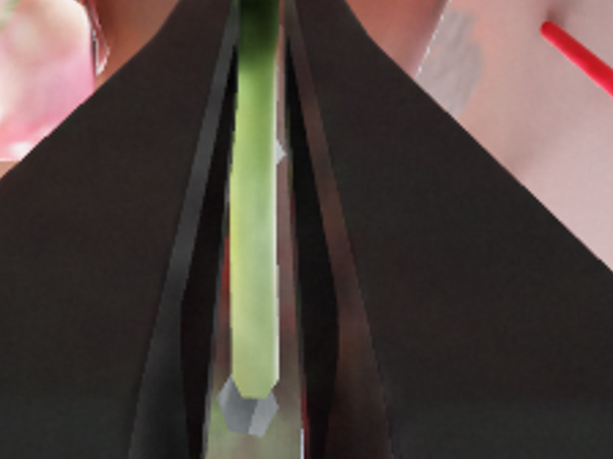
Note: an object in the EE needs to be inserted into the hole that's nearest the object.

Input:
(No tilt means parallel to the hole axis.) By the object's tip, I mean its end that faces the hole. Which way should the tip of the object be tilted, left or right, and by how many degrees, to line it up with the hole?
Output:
Left, 13 degrees
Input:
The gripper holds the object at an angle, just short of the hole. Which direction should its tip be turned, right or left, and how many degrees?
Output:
Left, 13 degrees
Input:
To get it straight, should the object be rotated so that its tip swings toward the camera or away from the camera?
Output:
Away from the camera
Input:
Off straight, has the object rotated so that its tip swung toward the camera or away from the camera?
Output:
Toward the camera
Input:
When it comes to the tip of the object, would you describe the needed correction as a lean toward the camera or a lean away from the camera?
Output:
Away
